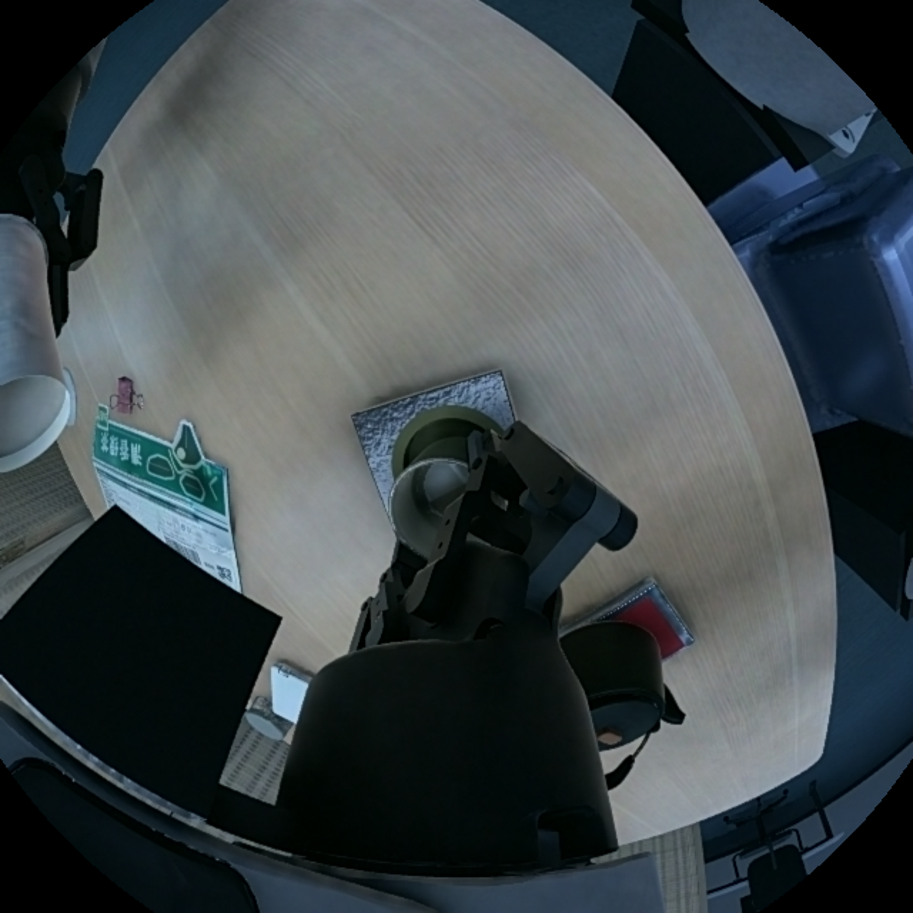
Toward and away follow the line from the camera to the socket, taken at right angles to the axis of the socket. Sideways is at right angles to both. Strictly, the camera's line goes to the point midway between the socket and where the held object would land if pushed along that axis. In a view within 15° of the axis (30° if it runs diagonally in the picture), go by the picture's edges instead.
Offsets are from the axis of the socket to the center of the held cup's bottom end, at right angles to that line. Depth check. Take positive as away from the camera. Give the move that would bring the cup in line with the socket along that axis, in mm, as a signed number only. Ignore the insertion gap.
-5

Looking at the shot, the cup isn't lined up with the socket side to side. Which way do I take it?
Left
